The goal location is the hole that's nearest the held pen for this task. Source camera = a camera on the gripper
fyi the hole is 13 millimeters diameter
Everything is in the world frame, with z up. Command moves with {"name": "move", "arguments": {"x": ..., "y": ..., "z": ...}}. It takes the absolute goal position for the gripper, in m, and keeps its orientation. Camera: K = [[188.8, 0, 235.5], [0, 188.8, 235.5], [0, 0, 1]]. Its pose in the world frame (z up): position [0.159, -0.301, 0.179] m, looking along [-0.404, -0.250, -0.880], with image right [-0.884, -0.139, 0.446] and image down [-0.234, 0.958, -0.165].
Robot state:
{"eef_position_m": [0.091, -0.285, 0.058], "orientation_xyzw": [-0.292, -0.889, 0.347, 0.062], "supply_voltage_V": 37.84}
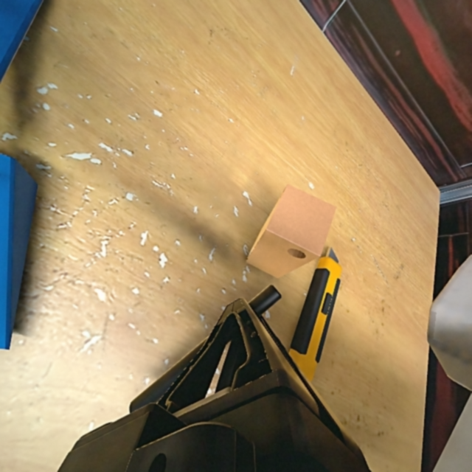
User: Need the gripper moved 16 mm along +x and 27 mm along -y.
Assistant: {"name": "move", "arguments": {"x": 0.107, "y": -0.312, "z": 0.058}}
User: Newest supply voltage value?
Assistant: 37.84 V
